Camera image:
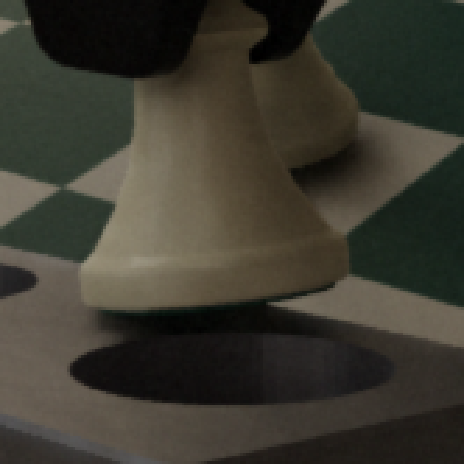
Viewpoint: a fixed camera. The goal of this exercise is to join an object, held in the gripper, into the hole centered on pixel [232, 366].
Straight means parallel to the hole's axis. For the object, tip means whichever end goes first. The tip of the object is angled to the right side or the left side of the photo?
It is angled to the right side.
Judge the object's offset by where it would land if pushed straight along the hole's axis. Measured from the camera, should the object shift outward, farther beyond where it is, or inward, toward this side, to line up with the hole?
Inward
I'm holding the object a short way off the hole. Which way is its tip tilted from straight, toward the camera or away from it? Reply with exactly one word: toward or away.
toward
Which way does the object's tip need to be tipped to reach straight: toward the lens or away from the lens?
Away from the lens, by 4.5°.
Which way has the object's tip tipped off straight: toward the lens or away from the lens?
Toward the lens, by 4.5°.
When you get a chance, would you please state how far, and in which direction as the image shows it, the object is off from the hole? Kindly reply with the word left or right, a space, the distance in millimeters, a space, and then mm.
left 1.1 mm
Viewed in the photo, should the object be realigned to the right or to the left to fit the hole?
Right
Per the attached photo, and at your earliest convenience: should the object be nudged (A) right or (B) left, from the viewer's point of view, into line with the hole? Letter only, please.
A
